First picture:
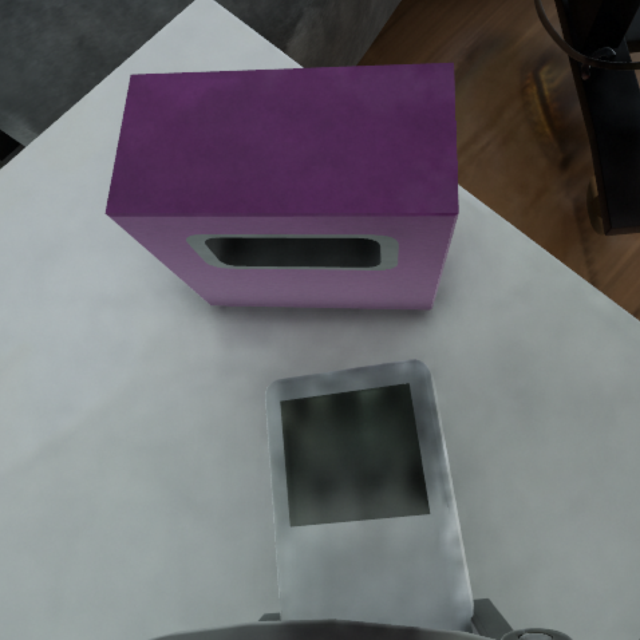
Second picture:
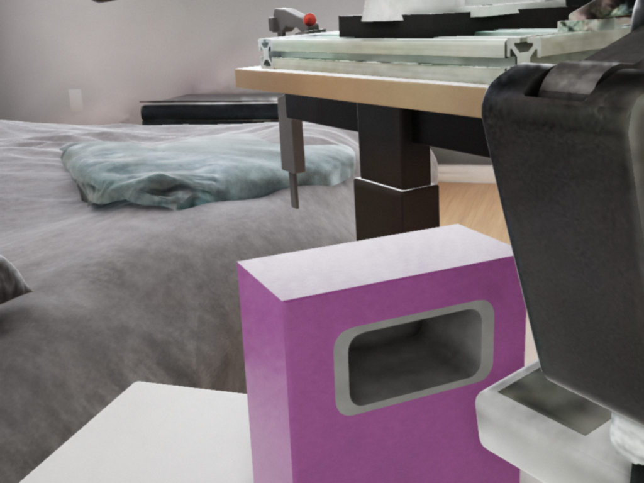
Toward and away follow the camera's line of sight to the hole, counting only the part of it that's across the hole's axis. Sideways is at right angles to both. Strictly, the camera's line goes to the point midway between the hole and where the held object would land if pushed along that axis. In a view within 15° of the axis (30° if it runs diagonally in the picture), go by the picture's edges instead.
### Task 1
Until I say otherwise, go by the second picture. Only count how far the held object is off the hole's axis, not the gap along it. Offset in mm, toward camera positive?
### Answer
-12 mm
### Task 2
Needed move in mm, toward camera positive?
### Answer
12 mm
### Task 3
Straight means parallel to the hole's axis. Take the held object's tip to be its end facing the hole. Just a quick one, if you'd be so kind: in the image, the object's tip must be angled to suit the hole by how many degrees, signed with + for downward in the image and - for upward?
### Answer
-7°
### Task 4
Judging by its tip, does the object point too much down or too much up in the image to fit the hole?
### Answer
down
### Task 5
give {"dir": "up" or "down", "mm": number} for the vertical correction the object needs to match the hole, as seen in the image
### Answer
{"dir": "down", "mm": 10}
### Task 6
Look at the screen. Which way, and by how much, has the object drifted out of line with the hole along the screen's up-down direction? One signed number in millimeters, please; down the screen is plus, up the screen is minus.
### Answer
-10 mm
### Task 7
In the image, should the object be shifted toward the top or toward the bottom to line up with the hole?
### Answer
Toward the bottom
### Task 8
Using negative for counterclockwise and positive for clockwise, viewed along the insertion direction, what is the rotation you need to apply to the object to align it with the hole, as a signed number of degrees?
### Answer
+8°
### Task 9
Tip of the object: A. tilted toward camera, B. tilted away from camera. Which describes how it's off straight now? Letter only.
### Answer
A
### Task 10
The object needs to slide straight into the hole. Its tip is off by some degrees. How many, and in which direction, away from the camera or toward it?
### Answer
6 degrees, toward the camera.
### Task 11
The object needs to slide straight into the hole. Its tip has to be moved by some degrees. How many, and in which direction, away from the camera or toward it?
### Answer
6 degrees, away from the camera.
